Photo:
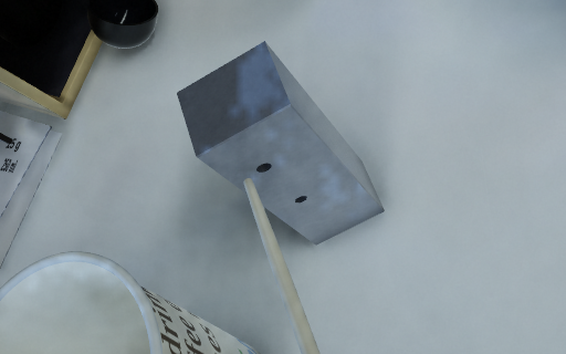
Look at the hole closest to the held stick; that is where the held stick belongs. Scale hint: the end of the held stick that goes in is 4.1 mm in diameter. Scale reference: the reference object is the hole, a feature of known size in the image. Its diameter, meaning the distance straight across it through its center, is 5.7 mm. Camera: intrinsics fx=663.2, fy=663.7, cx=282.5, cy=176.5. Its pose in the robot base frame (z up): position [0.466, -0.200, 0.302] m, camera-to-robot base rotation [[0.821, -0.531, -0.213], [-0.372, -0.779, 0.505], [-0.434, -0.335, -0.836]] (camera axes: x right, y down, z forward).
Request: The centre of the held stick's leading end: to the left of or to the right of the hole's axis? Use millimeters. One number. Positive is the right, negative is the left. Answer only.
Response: -7.0
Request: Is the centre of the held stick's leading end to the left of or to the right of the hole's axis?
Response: Left
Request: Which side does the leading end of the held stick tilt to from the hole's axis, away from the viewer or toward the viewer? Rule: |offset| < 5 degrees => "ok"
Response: Away
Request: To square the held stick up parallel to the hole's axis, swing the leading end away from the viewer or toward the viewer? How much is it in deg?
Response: 12 degrees toward
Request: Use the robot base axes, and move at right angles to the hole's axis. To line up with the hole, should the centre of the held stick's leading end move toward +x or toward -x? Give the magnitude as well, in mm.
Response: 6.6 mm +x
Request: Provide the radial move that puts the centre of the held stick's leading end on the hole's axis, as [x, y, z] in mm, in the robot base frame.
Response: [6.6, -0.5, -2.5]
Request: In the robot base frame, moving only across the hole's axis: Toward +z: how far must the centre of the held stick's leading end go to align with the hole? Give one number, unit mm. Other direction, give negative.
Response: -2.5
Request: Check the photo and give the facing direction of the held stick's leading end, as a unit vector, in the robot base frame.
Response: [-0.01, 0.98, -0.19]
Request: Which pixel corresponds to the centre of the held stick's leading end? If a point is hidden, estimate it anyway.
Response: (247, 180)
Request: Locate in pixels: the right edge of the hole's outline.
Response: (271, 165)
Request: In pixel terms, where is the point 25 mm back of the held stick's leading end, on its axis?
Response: (266, 233)
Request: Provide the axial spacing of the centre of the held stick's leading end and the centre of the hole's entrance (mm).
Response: 2.9
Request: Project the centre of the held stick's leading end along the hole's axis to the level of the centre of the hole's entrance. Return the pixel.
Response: (245, 174)
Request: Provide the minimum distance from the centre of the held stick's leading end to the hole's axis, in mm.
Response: 7.0
